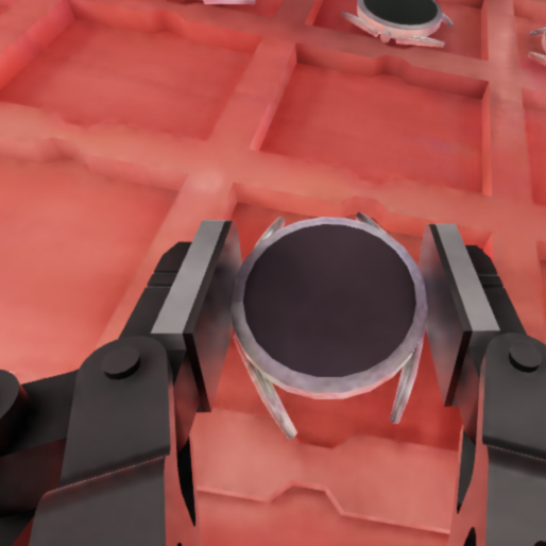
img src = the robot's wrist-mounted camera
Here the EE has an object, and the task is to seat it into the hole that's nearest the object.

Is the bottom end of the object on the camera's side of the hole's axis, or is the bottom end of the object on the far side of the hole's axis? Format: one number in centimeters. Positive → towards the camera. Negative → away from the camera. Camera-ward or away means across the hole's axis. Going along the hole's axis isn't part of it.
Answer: +1.22
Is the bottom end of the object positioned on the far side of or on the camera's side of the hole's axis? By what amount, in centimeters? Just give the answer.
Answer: Camera's side, 1.22 cm
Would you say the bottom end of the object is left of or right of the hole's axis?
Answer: Left
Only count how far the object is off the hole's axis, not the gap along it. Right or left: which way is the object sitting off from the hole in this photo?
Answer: left
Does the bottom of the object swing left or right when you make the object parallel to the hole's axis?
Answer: Left
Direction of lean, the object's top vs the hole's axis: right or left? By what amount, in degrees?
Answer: Left, 2°
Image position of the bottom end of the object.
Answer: (330, 312)
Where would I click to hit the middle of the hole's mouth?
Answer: (345, 298)
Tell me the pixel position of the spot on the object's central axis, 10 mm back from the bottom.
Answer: (331, 293)
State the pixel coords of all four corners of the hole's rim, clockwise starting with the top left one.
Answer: (237, 172), (493, 222), (500, 478), (128, 411)
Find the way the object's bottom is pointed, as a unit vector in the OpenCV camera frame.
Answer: [-0.10, 0.57, 0.82]
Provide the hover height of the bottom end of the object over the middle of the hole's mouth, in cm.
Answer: 1.48 cm
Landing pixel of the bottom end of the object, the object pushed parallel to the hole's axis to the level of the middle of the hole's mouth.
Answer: (328, 335)
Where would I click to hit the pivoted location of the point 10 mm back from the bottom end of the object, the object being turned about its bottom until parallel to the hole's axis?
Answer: (332, 293)
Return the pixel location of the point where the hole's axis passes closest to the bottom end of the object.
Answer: (349, 273)
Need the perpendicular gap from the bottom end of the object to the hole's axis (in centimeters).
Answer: 1.27 cm
